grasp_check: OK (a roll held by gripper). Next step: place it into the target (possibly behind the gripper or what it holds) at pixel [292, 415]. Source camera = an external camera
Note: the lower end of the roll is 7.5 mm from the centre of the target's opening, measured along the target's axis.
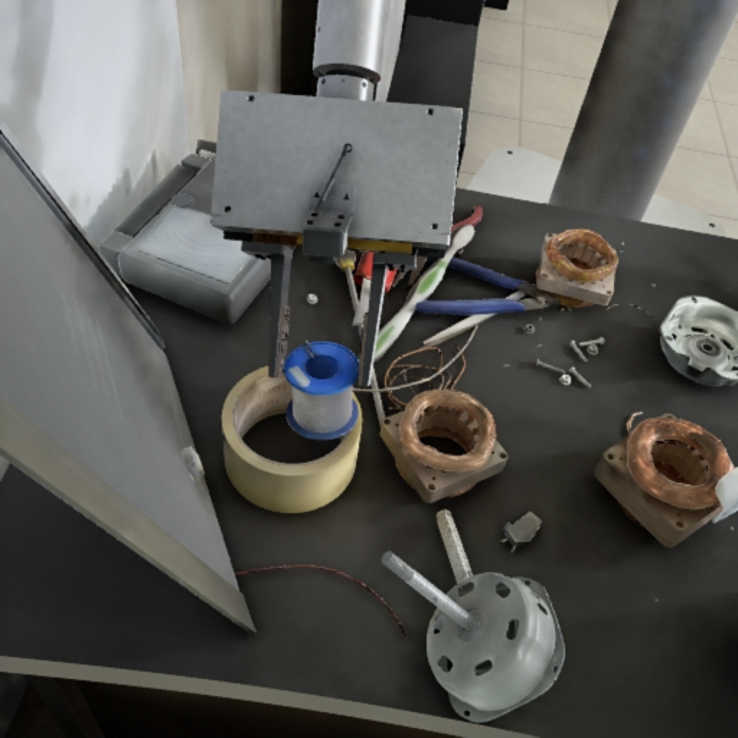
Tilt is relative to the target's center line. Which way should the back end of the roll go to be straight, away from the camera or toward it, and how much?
Toward the camera, 6.5 degrees.
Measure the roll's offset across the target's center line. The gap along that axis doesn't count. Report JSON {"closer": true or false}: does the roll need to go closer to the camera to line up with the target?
{"closer": false}
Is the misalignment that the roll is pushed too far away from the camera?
No
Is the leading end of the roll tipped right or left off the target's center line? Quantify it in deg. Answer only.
right, 4.0°
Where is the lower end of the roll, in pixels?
[322, 413]
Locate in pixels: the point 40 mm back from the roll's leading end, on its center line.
[322, 371]
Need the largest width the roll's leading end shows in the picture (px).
72 px
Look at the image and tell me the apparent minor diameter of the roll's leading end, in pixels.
52 px
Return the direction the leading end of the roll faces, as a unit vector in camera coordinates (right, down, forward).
[-0.03, 0.73, 0.68]
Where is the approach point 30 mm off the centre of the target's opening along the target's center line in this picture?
[294, 388]
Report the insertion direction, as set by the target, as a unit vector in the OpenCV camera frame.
[-0.10, 0.65, 0.76]
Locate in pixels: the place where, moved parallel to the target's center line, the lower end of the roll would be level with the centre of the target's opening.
[321, 420]
